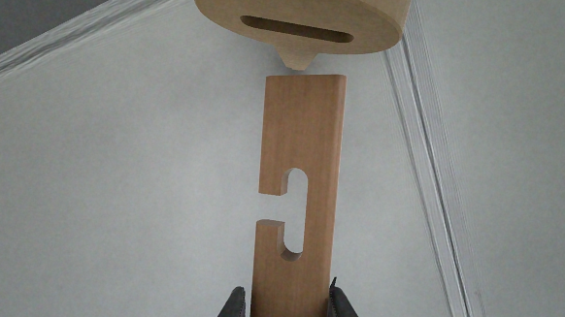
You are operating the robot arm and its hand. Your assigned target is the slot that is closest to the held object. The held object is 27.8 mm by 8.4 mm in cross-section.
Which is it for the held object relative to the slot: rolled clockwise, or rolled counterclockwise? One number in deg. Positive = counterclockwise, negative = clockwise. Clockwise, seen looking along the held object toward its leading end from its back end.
+16.0
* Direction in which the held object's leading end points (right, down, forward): [0.07, -1.00, -0.06]
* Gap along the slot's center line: 10 mm
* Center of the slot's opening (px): (296, 30)

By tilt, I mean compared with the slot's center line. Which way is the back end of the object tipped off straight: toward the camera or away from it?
The back end is tipped toward the camera.

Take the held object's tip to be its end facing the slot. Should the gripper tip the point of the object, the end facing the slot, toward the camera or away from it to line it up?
Toward the camera
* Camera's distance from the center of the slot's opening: 8.0 cm
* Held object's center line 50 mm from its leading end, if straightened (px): (279, 212)
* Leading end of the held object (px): (305, 78)

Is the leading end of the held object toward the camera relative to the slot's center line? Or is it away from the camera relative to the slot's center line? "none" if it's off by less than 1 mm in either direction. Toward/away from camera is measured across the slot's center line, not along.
Away

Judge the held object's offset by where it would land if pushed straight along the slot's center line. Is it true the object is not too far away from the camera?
No
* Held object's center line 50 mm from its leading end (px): (294, 222)
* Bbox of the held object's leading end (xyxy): [265, 74, 347, 82]
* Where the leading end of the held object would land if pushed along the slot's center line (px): (311, 47)
